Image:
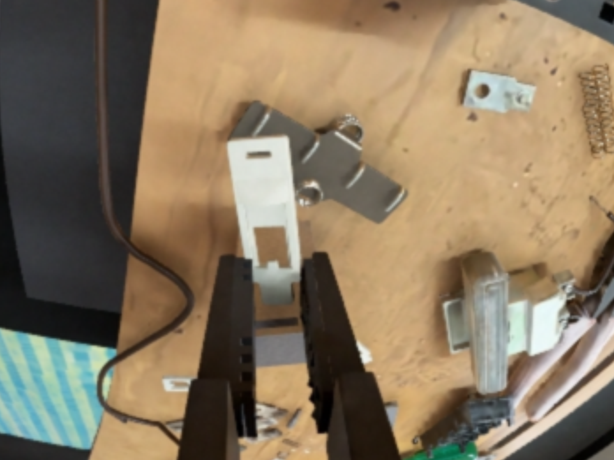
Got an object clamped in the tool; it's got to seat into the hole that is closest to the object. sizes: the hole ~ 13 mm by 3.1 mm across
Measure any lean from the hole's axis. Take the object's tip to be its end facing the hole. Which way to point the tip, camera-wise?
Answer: Away from the camera.
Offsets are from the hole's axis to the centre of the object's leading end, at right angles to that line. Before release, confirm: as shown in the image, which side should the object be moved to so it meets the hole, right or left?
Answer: Left
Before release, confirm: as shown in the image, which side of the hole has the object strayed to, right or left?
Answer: Right
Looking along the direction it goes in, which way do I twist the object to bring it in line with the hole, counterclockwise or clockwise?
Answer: Twist it 12° counterclockwise.
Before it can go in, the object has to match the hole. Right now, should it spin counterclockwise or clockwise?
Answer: counterclockwise
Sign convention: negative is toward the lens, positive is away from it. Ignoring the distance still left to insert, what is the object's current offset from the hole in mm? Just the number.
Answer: -9.8
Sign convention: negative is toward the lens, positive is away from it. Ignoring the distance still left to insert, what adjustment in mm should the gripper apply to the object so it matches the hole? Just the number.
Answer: 9.8
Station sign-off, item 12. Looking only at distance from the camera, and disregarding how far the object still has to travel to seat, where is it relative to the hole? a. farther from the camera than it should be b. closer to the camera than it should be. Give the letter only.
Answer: b
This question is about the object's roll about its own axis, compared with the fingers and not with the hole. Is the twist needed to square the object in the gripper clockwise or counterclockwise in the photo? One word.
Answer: counterclockwise
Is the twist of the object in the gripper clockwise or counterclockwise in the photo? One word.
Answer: clockwise
